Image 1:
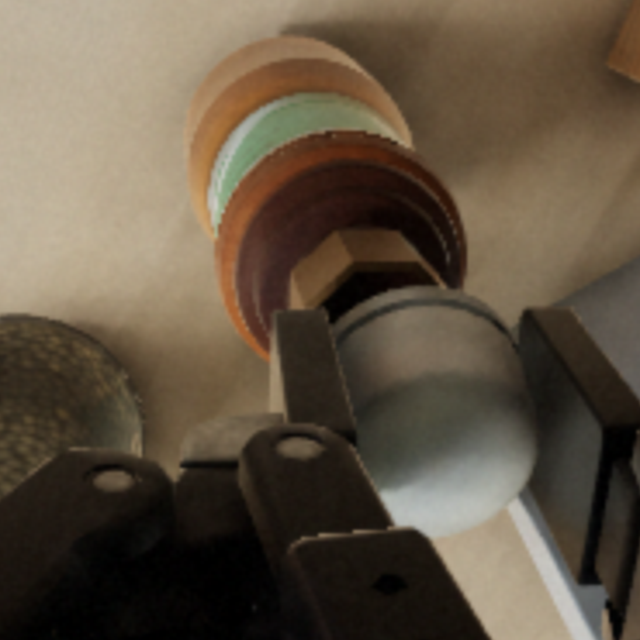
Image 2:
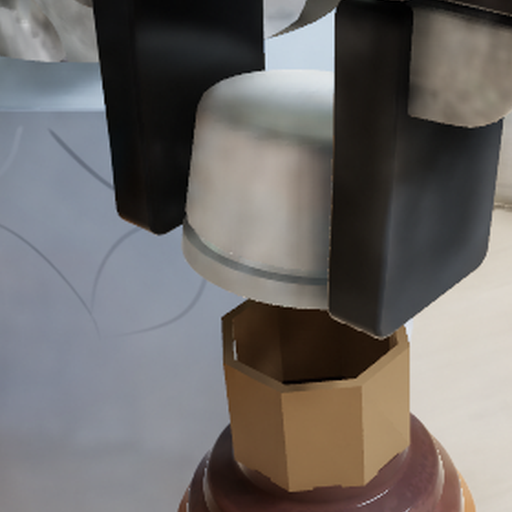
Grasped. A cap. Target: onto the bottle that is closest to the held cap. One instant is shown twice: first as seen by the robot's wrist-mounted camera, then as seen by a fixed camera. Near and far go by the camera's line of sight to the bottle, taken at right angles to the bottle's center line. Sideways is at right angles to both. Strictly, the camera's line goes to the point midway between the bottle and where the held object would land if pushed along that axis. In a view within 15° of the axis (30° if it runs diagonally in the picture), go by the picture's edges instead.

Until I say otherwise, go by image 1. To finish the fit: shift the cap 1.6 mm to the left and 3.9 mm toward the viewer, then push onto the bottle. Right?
Not yet. Swing the cap's tail end 7 degrees to the right and 10 degrees toward the viewer, pivoting on its leading end. Then make that move, and push it straight on.
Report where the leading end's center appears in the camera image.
(413, 377)
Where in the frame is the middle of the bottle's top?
(380, 336)
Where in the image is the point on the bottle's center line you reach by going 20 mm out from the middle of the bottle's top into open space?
(407, 391)
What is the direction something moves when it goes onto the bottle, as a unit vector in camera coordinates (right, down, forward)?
[-0.01, -0.28, 0.96]
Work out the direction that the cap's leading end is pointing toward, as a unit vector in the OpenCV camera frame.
[0.01, -0.47, 0.88]
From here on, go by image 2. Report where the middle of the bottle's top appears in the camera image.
(312, 331)
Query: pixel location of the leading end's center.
(303, 253)
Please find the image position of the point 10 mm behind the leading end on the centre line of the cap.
(310, 177)
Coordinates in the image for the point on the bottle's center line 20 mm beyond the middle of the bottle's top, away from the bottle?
(304, 192)
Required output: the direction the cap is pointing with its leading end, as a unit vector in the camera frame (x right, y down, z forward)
[-0.07, 0.87, 0.50]
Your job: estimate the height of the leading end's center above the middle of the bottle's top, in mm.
9.0
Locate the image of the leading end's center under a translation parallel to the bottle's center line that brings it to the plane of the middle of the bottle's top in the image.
(307, 311)
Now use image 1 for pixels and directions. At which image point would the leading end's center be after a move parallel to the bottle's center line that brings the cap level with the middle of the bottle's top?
(401, 353)
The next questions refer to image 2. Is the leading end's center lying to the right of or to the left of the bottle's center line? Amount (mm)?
0.6 mm left
